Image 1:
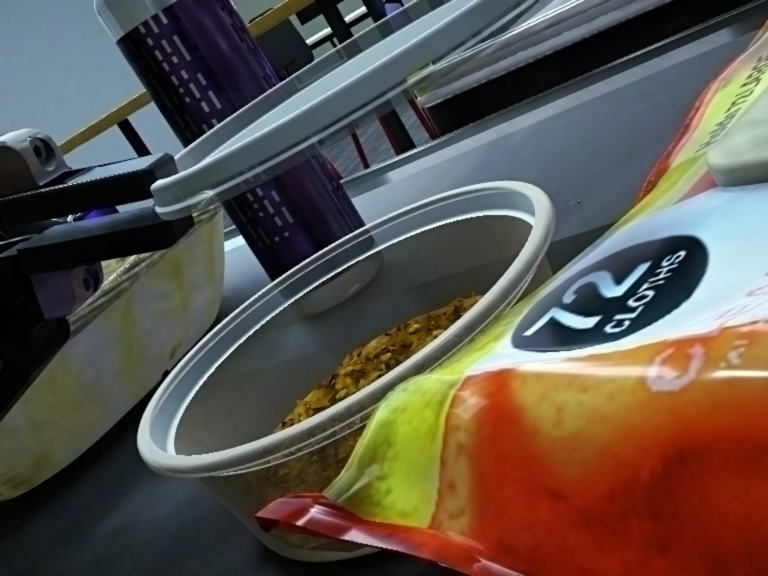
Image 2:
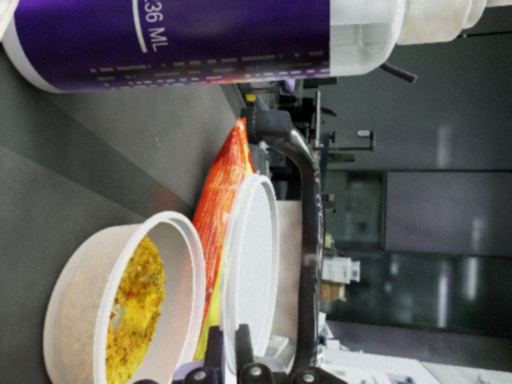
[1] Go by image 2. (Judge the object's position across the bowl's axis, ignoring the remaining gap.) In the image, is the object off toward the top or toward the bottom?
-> Top

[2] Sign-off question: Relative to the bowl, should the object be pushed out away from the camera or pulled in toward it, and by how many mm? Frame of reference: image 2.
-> In toward the camera, 23.1 mm

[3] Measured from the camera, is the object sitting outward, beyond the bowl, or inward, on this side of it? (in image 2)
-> Outward
